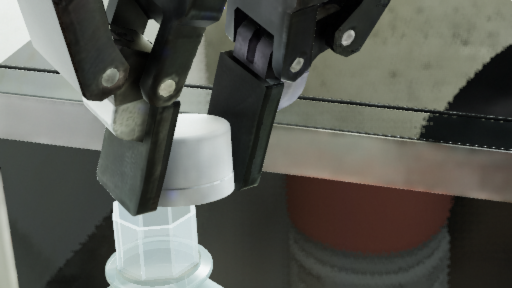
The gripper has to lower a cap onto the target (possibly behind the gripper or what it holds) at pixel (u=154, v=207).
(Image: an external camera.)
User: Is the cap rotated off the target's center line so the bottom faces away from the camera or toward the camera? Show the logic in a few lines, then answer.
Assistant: If it were straight, the cap would be seen about 61° from end-on
It's seen about 73° from end-on
Its rear end leans 73 - 61 = 12° away from the camera, so its bottom points toward the camera
Answer: toward
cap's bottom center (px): (181, 191)
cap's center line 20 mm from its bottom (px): (177, 125)
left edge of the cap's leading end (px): (128, 195)
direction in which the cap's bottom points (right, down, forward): [0.05, 0.97, 0.25]
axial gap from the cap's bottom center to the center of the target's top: 4.3 mm
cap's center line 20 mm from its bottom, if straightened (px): (177, 130)
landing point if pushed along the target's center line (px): (182, 204)
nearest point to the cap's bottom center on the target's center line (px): (153, 194)
